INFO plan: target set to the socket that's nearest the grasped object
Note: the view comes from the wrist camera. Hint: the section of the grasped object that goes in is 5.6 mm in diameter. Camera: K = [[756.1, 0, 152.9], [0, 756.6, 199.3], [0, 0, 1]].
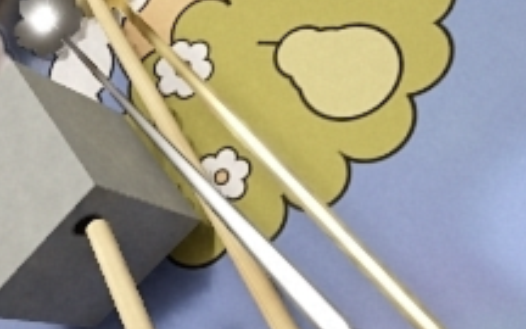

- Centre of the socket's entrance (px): [86, 225]
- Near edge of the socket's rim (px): [82, 218]
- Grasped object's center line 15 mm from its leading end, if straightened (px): [126, 272]
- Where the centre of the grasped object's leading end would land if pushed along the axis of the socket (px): [77, 195]
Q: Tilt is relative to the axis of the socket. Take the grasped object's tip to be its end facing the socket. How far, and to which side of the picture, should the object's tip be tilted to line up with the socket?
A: 9° to the left
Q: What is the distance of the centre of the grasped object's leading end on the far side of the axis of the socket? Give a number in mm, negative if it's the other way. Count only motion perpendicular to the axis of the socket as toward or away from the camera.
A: -13.4
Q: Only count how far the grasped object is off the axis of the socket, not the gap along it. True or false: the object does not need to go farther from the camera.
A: False
